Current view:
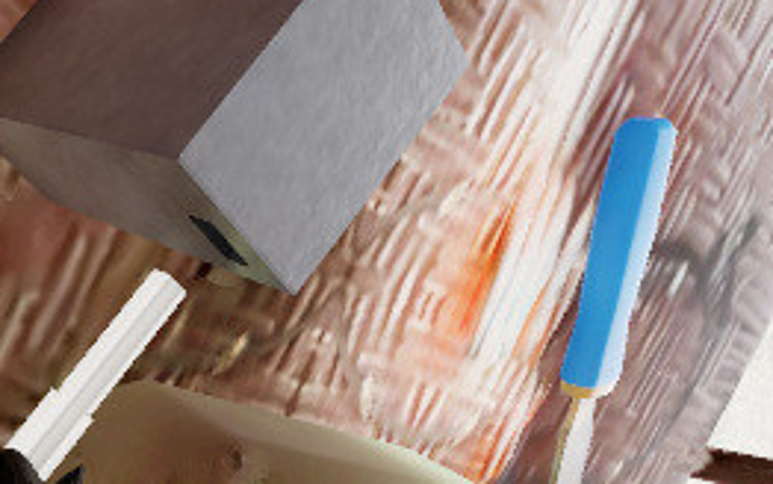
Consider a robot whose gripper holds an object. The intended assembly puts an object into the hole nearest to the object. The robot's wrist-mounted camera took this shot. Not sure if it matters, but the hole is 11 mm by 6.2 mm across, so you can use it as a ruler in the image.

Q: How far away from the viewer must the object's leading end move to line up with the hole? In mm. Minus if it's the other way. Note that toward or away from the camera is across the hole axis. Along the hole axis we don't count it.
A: -5.7
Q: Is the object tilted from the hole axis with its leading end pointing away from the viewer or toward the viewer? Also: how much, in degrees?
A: Toward, 1 degree
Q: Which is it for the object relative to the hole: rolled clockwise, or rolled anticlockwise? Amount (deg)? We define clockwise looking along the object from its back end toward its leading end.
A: Hard to tell from this view: probably between 15 degrees clockwise and 13 degrees anticlockwise. A closer look or another angle would help.
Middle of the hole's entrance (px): (219, 241)
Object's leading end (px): (171, 280)
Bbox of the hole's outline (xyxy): [186, 214, 251, 268]
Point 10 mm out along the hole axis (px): (177, 294)
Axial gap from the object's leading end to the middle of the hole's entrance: 7.8 mm
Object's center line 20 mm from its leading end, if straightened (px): (90, 383)
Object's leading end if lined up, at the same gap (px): (186, 282)
